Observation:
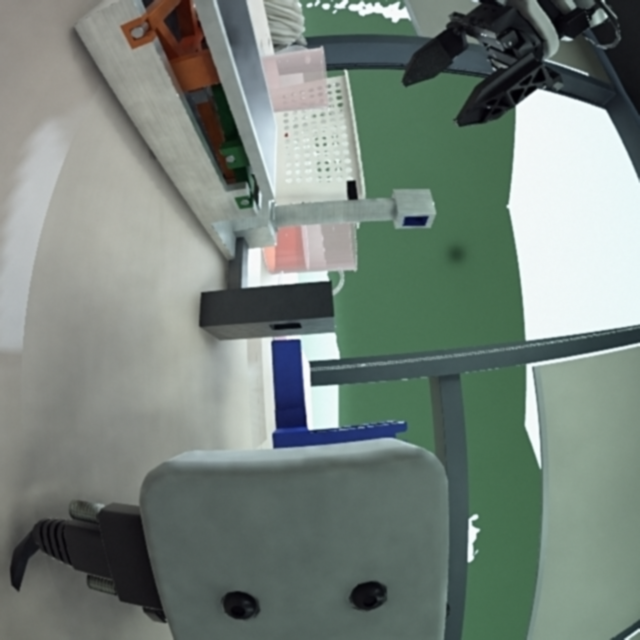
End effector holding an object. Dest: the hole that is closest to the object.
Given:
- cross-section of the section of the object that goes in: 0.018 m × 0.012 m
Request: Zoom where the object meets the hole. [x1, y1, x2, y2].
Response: [220, 270, 390, 440]
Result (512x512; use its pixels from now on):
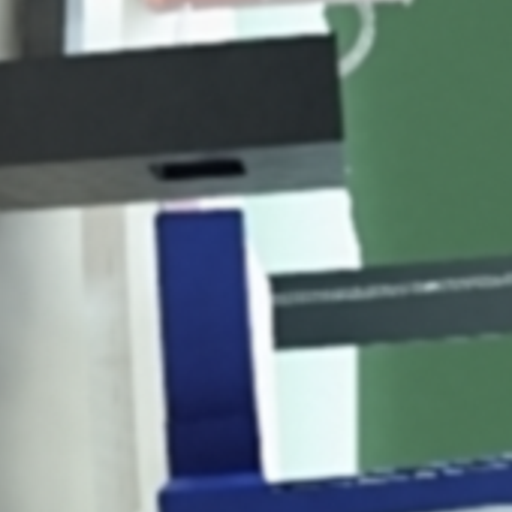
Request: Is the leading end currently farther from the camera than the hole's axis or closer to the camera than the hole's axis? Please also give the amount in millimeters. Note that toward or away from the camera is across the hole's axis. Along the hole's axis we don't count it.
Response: Unclear from this view: probably between 4.0 mm closer and 6.0 mm farther. I'd look again from closer, or from another side.
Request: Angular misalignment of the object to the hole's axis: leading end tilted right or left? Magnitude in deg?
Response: 1° left
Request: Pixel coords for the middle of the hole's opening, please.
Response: (197, 170)
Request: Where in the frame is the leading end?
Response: (199, 214)
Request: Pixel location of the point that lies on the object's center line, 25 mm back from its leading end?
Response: (206, 337)
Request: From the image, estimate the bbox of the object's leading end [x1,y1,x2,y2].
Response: [152, 205, 243, 222]
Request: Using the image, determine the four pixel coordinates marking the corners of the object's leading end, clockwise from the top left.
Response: (152, 210), (243, 205), (242, 217), (157, 222)
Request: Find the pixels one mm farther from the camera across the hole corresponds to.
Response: 1.3
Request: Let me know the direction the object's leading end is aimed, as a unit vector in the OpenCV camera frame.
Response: [-0.08, -0.96, 0.26]
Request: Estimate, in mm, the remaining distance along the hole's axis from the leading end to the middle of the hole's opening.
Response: 9.2 mm
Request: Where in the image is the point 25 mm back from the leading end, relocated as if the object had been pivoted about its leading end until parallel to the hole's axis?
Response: (203, 337)
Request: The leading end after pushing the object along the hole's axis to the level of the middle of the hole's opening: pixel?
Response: (197, 170)
